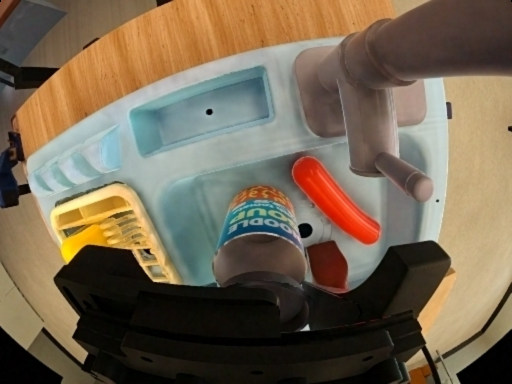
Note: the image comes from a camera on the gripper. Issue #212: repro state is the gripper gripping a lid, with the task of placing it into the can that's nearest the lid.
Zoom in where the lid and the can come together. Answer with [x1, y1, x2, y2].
[160, 180, 330, 350]
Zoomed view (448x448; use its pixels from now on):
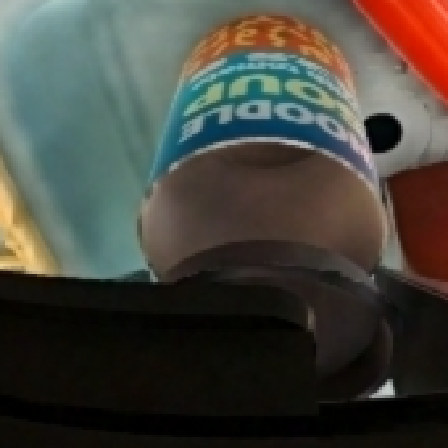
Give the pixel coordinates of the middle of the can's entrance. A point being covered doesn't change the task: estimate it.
(262, 243)
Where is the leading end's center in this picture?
(264, 324)
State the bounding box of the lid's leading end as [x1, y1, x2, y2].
[145, 240, 383, 387]
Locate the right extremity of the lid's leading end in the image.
(382, 320)
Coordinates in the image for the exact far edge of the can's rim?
(261, 321)
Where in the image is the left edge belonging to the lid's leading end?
(145, 321)
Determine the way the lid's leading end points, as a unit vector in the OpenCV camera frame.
[0.00, -0.37, 0.93]
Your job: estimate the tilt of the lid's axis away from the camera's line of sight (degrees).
51 deg
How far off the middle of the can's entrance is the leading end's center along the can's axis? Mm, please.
12 mm
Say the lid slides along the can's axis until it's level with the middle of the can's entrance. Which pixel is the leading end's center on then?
(265, 290)
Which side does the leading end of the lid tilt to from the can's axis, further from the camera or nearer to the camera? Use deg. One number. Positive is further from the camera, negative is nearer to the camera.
-1
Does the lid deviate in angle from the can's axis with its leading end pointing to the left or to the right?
left
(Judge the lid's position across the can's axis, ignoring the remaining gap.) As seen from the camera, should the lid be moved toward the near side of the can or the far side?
near
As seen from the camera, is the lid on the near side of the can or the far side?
far
